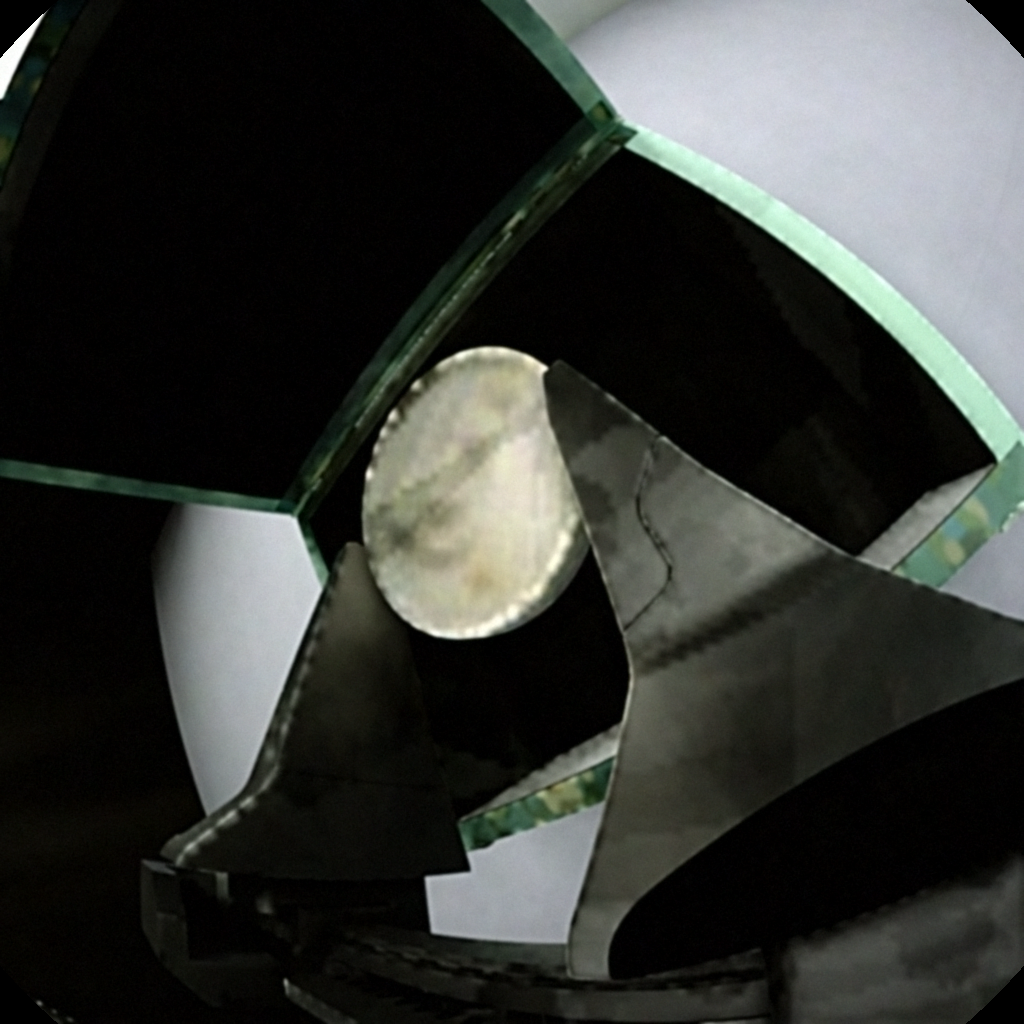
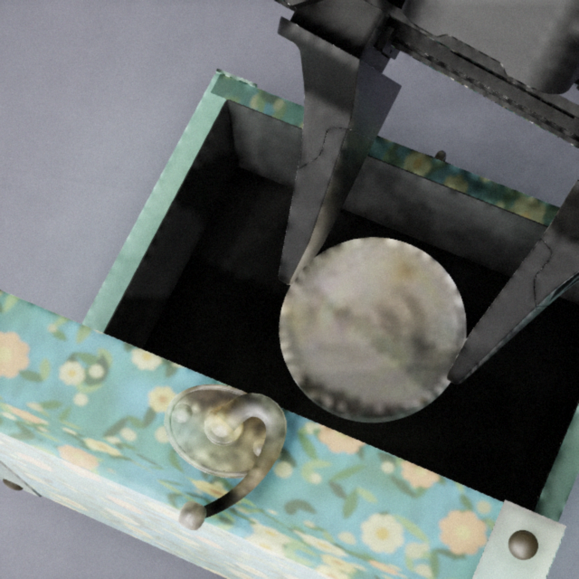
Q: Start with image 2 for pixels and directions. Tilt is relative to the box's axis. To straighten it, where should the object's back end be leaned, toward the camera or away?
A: It should be leaned away from the camera.

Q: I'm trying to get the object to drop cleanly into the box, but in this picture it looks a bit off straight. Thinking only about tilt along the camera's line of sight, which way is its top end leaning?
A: Toward the camera

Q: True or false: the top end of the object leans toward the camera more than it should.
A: True

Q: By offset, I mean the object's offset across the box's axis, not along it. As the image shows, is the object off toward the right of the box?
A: Yes

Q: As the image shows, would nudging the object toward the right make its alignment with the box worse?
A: Yes

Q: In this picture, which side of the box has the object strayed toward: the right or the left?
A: It has strayed toward the right.

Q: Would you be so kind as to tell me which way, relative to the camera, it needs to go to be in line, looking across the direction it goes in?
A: Away from the camera

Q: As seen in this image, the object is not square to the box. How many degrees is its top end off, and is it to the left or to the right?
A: 4 degrees, to the left
